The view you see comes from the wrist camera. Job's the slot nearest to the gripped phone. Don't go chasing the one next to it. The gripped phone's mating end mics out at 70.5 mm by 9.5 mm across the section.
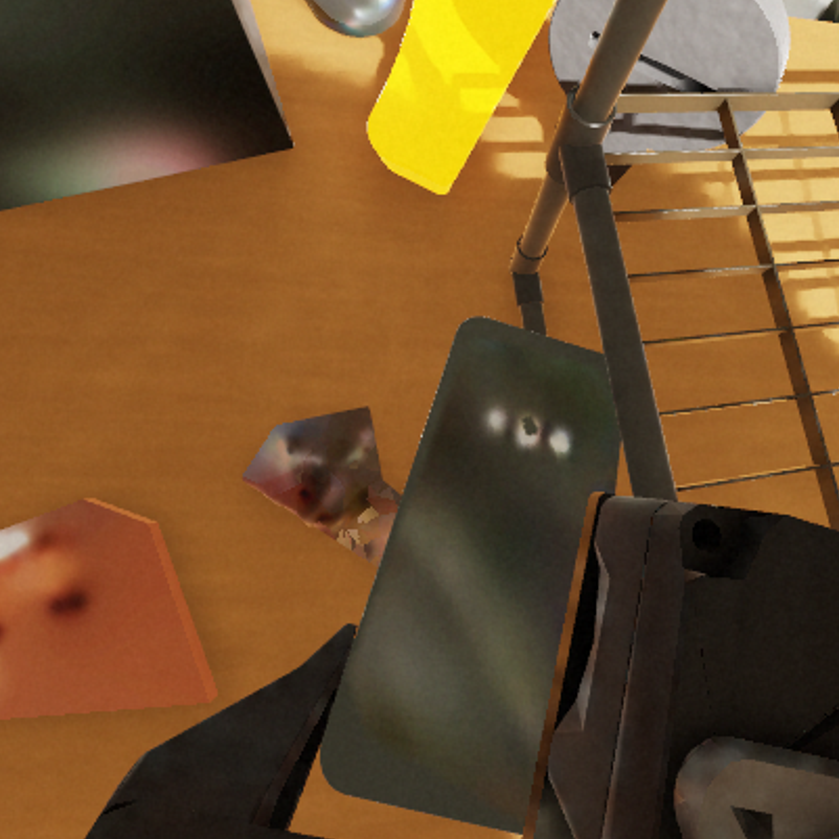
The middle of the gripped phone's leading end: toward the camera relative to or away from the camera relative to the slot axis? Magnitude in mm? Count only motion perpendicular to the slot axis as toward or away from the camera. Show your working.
Leading end at [545, 340], slot at [655, 70]
Gap along the axis ≈ 150.8 mm
Pushed straight in, it lands at [661, 72]
Its miss has a component of 0.6 px toward the camera
Scale that way ≈ 1.67 px/mm
Offset = 0.6 / 1.67 = 0.4 mm
Answer: 0.4 mm toward
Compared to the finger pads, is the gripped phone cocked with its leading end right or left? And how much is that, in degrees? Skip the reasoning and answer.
1° right
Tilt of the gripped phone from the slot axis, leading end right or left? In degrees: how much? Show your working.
Leading end at [545, 340]
50 mm back along its center line: [520, 456]
If it were straight, that would be at [495, 456]
The difference has a component of 22.0 px right
At about 2.74 px/mm, that's 22.0 / 2.74 = 8.0 mm
Its back end leans asin(8.0 / 50) = 9° that way, so its leading end points left
Answer: 9° left
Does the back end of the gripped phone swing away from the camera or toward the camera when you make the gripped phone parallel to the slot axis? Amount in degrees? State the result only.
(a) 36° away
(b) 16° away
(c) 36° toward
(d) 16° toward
b
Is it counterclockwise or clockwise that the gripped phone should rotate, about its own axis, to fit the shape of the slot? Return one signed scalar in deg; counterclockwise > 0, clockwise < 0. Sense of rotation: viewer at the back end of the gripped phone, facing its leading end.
0
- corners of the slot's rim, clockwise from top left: [593, 30], [725, 94], [715, 108], [587, 46]
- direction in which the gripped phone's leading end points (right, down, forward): [0.21, -0.81, 0.55]
